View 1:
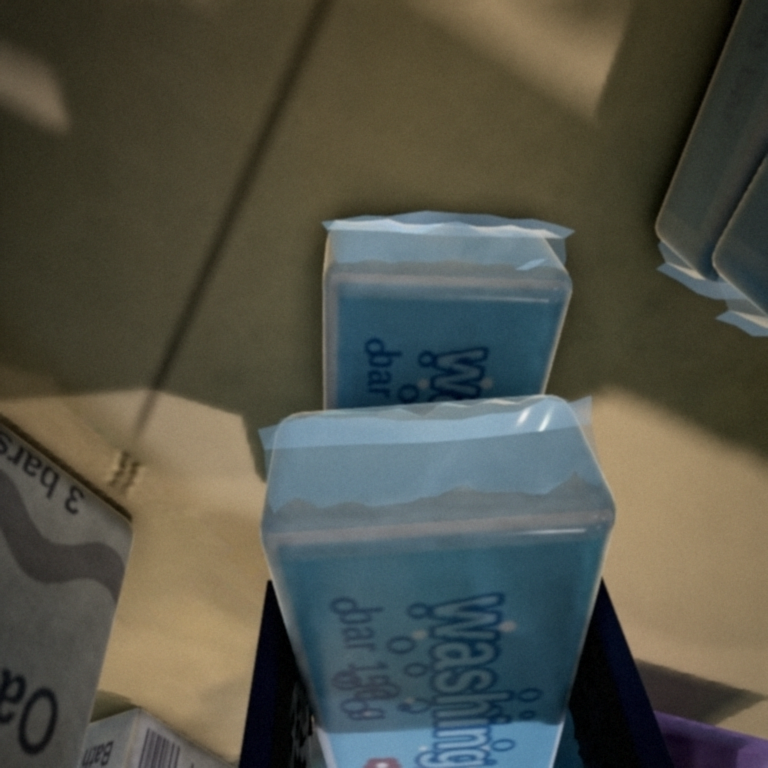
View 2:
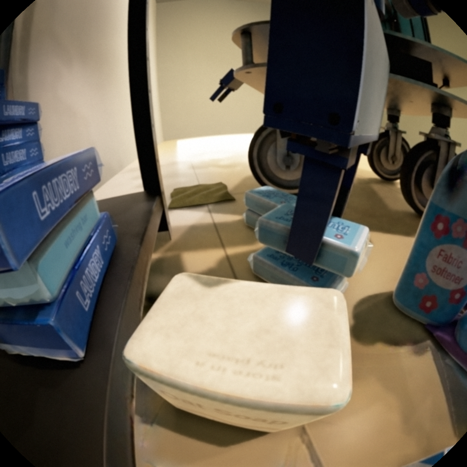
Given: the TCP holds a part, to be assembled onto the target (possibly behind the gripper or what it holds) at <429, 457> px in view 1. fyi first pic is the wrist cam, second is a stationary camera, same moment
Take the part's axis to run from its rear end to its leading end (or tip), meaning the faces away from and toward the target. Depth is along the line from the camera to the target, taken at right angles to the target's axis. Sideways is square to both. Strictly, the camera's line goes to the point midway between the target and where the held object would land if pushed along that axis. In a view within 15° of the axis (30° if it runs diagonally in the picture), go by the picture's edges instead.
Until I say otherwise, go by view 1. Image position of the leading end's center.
(427, 566)
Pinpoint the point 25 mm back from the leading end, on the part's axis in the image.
(440, 679)
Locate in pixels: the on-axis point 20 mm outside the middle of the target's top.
(438, 522)
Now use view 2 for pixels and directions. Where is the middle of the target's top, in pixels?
(300, 261)
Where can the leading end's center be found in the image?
(311, 248)
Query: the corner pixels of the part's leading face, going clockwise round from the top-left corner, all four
(257, 243), (282, 225), (362, 252), (349, 280)
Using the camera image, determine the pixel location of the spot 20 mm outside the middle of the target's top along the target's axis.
(302, 245)
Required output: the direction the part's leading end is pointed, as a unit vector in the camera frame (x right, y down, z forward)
[0.06, 0.87, 0.50]
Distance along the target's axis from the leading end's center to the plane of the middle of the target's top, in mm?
22.9 mm
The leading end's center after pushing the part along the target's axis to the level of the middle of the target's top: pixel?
(308, 266)
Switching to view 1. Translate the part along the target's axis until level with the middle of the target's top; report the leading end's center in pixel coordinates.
(418, 490)
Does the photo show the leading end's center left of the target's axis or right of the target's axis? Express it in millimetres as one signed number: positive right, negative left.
-3.8
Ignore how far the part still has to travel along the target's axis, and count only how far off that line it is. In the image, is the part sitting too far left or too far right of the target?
Left
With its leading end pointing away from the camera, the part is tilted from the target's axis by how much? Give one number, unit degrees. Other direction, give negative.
0
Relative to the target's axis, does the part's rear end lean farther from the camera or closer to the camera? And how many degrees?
0°
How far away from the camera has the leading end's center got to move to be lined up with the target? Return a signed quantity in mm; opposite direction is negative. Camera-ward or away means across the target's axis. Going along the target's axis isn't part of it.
-10.9
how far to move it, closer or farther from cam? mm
closer, 10.9 mm
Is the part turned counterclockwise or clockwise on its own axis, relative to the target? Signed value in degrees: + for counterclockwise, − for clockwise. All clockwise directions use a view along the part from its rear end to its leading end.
7
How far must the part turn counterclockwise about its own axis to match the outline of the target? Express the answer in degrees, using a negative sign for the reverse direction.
-7
